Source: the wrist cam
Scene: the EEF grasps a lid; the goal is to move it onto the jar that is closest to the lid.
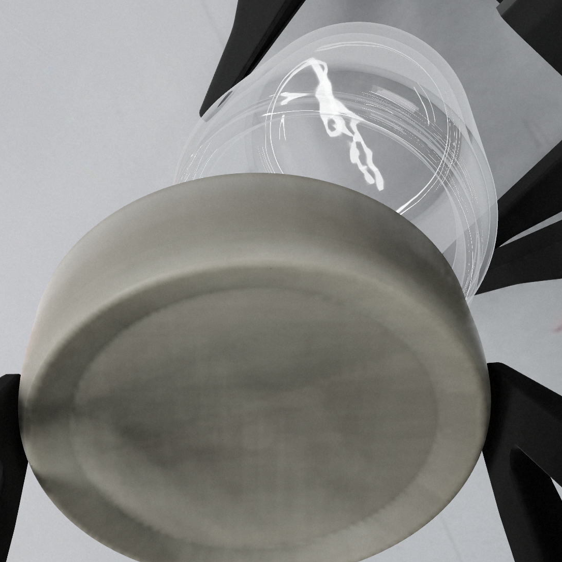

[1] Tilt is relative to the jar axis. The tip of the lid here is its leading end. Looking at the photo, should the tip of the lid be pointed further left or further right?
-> It should be pointed further right.
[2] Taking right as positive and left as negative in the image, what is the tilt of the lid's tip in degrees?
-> -16°
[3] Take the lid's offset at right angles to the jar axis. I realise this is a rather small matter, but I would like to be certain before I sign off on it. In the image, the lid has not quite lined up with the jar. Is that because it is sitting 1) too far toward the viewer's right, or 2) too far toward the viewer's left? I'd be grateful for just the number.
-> 2
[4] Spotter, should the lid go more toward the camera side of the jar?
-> Yes
